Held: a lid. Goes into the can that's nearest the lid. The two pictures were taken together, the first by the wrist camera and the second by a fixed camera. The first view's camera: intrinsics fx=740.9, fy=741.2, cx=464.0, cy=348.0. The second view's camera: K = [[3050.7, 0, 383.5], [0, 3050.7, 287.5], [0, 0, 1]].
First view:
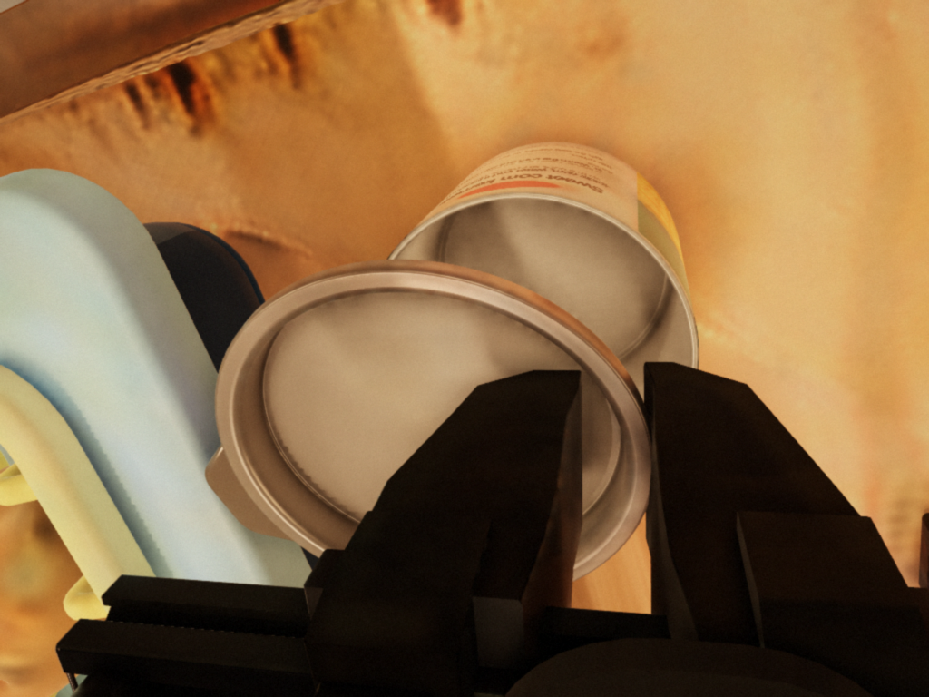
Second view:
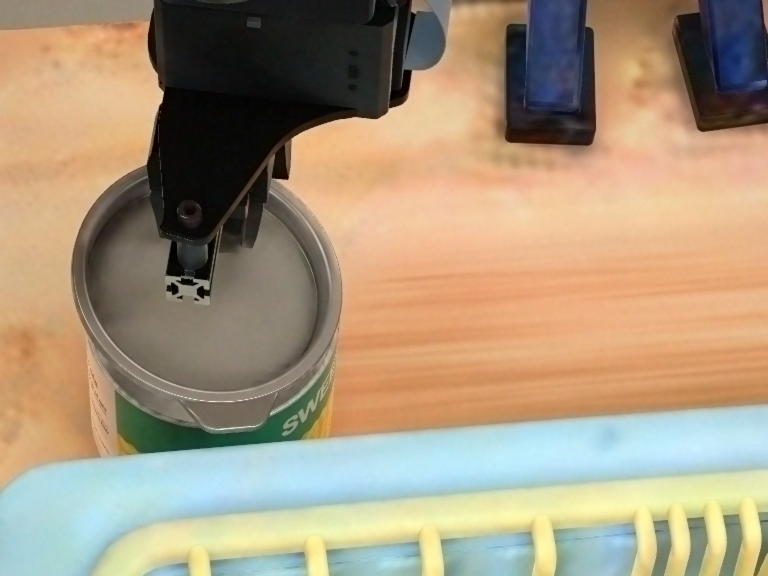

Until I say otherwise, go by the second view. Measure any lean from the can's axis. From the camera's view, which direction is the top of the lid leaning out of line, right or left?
Right

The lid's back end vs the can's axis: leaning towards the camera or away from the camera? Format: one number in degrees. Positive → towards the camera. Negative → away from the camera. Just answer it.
1.2

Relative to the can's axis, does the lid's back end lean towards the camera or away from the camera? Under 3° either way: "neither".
neither
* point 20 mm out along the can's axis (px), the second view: (212, 272)
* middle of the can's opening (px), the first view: (523, 359)
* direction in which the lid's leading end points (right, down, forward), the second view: [-0.25, 0.45, 0.86]
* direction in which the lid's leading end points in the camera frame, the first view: [0.18, -0.57, 0.80]
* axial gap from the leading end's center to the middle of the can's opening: 25.9 mm
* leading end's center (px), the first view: (438, 422)
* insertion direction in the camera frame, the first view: [0.20, -0.40, 0.89]
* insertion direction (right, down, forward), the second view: [-0.05, 0.48, 0.88]
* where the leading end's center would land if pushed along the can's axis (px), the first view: (472, 351)
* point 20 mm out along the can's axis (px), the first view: (506, 412)
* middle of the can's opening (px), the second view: (212, 313)
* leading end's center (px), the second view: (201, 294)
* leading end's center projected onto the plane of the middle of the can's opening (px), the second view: (201, 347)

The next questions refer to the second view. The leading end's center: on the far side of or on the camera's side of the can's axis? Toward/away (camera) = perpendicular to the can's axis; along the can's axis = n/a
camera's side

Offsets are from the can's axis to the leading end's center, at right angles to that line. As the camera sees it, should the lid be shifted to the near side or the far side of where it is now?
the far side

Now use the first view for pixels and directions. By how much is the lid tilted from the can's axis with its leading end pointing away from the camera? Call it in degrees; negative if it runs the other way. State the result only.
-10.2

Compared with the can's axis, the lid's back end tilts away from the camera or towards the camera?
away
